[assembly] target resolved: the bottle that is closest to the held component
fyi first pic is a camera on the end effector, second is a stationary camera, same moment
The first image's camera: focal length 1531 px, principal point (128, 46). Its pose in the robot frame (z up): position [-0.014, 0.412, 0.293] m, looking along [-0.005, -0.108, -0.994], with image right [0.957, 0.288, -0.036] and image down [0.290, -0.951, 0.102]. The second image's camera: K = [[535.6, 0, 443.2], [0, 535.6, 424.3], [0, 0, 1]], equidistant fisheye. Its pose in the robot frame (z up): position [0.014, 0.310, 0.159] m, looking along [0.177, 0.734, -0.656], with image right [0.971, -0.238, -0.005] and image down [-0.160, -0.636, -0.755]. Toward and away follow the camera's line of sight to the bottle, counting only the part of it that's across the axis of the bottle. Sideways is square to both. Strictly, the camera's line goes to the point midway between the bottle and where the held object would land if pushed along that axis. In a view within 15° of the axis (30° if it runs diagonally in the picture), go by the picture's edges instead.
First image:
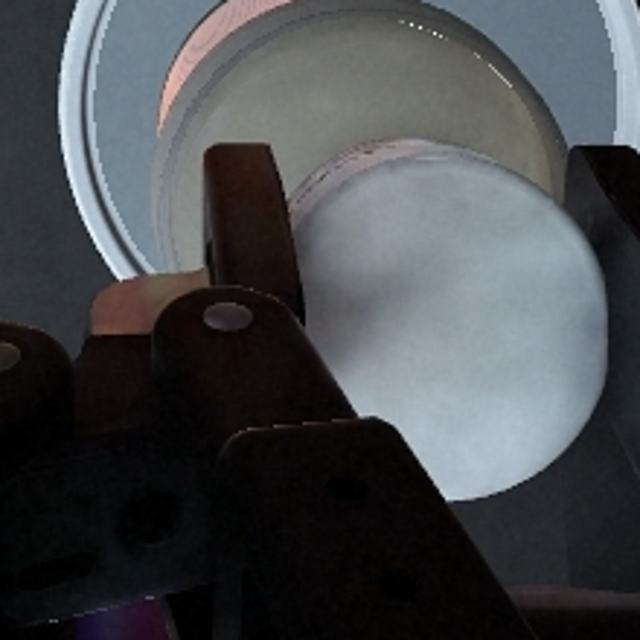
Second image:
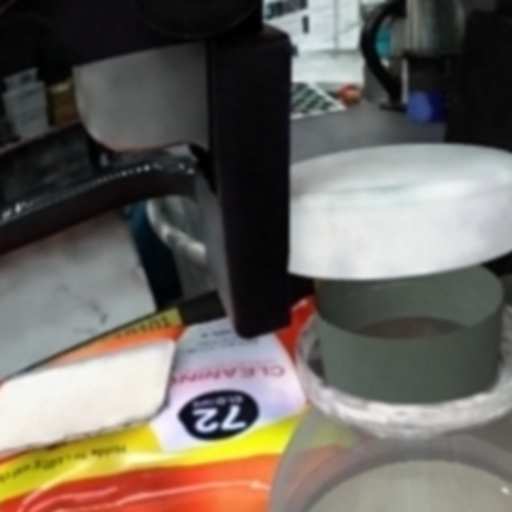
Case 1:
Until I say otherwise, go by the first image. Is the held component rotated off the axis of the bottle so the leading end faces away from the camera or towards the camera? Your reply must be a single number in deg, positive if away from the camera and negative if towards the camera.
4
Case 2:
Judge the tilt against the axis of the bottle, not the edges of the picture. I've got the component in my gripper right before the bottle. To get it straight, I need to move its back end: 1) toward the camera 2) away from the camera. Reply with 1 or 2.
2
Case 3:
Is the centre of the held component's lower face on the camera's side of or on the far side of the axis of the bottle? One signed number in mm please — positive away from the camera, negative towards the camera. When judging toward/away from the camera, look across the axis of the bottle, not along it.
-2.6
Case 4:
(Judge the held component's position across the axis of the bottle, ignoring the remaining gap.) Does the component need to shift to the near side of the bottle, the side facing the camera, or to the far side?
far
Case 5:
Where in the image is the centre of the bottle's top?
(417, 294)
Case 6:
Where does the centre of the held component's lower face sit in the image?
(426, 311)
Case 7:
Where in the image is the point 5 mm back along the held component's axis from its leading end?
(433, 321)
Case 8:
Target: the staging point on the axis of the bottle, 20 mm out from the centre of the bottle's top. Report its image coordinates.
(446, 346)
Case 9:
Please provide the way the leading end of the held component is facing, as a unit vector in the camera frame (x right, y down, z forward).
[0.05, -0.03, 1.00]
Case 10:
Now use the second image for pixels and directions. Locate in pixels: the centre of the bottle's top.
(415, 332)
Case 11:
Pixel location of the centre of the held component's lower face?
(394, 231)
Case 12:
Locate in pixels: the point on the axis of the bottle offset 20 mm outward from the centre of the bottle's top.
(410, 198)
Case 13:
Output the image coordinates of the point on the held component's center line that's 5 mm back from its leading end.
(391, 195)
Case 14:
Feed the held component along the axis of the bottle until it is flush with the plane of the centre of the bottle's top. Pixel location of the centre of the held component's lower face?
(399, 327)
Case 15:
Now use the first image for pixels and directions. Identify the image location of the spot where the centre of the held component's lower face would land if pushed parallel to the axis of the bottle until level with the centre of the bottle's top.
(405, 275)
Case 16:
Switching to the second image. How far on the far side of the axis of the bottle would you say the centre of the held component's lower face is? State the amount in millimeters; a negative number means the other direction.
1.4
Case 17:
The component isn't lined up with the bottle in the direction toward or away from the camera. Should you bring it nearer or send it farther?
Nearer
